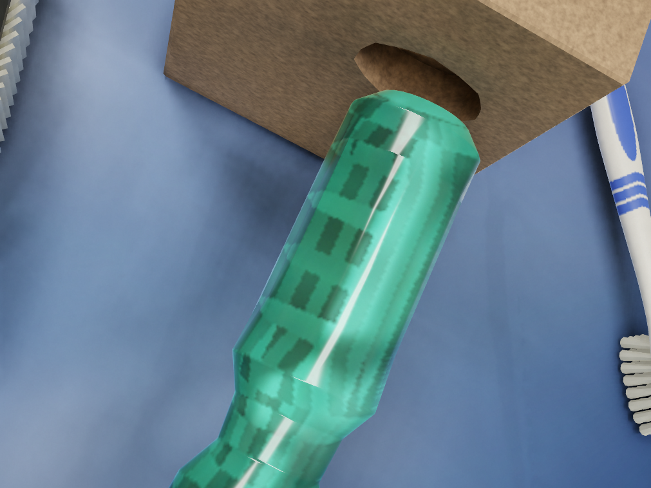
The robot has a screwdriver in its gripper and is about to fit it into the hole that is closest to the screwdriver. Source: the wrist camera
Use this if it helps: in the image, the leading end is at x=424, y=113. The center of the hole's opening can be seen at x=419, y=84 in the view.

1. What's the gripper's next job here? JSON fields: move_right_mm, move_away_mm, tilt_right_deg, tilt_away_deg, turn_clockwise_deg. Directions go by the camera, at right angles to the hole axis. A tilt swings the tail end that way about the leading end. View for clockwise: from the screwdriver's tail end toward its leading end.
{"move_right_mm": -2.9, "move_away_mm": 8.1, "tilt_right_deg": 0, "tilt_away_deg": -7, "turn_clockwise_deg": 0}

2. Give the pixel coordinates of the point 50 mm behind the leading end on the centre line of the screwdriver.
x=308, y=379

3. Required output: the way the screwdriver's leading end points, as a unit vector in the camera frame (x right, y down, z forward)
[0.40, -0.90, 0.15]

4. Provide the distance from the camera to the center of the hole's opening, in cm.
15.0 cm

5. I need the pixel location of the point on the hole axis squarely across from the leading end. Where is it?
x=401, y=126

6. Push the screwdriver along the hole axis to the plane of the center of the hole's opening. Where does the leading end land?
x=443, y=69

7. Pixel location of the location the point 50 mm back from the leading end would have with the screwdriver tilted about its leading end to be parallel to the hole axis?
x=311, y=378
